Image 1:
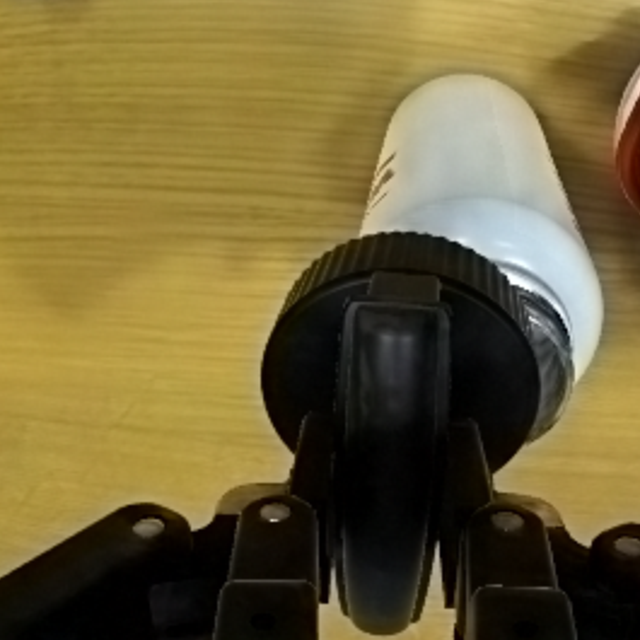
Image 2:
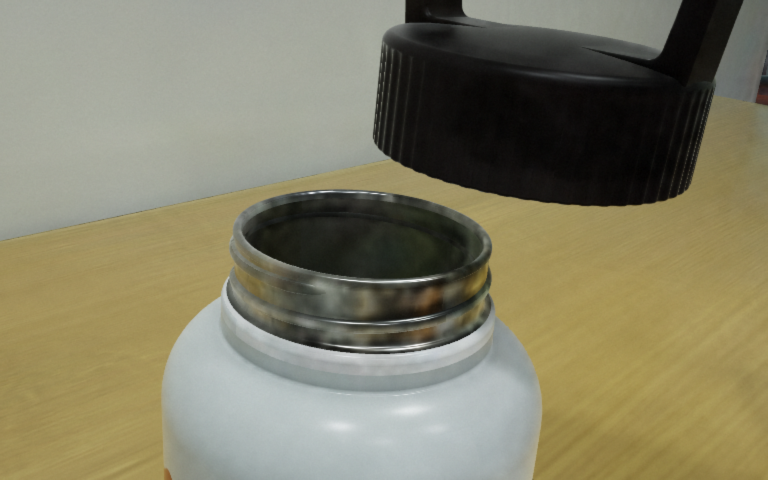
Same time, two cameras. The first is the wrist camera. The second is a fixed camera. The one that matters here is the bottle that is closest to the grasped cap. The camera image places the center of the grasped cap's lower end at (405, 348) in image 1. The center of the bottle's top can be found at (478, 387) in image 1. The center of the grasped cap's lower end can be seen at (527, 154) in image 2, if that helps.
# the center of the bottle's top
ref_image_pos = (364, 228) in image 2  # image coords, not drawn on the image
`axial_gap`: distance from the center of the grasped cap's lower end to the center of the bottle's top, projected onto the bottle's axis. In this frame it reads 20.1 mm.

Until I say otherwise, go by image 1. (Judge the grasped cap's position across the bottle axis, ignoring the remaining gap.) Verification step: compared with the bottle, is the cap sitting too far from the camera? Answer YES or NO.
NO
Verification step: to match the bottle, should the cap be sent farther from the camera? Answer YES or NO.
YES
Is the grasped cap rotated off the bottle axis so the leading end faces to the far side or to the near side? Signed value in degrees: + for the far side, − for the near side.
1
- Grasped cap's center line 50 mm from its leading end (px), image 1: (390, 475)
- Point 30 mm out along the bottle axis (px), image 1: (481, 451)
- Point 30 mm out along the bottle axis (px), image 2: (374, 96)
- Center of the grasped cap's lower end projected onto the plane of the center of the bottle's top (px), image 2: (514, 240)
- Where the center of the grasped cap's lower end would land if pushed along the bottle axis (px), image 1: (409, 309)
